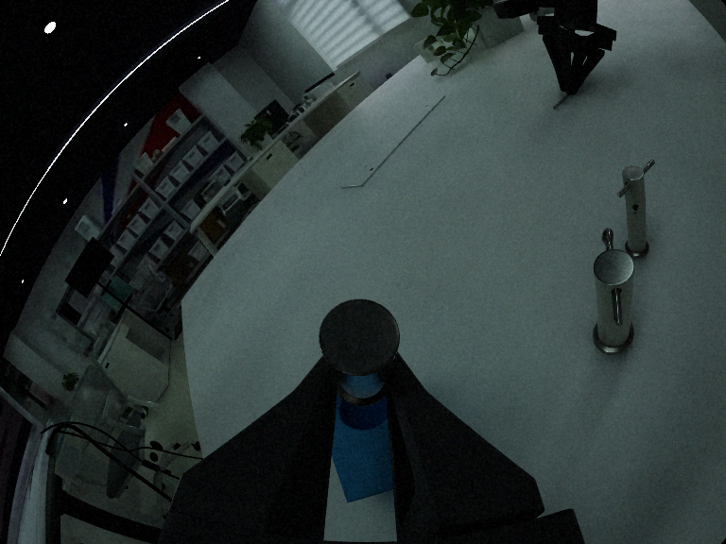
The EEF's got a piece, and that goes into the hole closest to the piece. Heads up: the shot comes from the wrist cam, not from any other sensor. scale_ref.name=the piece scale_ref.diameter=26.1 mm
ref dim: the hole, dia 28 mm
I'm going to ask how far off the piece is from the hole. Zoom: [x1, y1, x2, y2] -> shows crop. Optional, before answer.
[280, 230, 510, 460]
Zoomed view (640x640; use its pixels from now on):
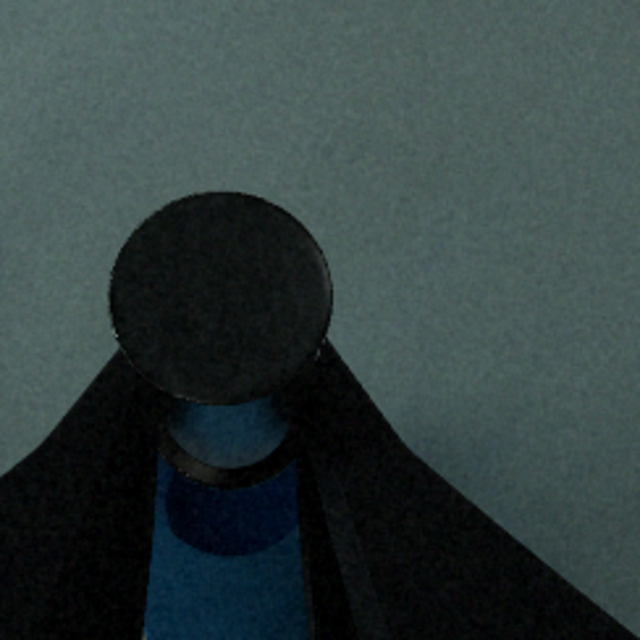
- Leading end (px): (229, 408)
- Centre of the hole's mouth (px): (231, 475)
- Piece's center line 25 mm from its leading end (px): (227, 379)
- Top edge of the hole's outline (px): (231, 396)
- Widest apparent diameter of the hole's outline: 166 px
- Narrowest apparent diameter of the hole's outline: 158 px
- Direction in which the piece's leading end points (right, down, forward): [0.01, 0.47, 0.88]
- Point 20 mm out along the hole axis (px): (229, 452)

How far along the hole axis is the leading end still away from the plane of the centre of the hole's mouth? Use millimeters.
Can't tell exactly from nearly end-on: about 2 to 18 mm. A side view would settle it.
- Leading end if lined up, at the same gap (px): (230, 460)
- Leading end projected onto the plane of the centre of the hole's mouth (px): (230, 428)

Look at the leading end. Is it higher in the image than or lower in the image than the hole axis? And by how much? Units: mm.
Higher, 8 mm

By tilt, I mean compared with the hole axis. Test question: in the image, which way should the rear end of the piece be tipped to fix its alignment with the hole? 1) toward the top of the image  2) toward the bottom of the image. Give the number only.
1

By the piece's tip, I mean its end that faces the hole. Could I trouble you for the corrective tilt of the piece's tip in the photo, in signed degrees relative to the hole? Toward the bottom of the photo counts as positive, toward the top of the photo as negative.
+5°
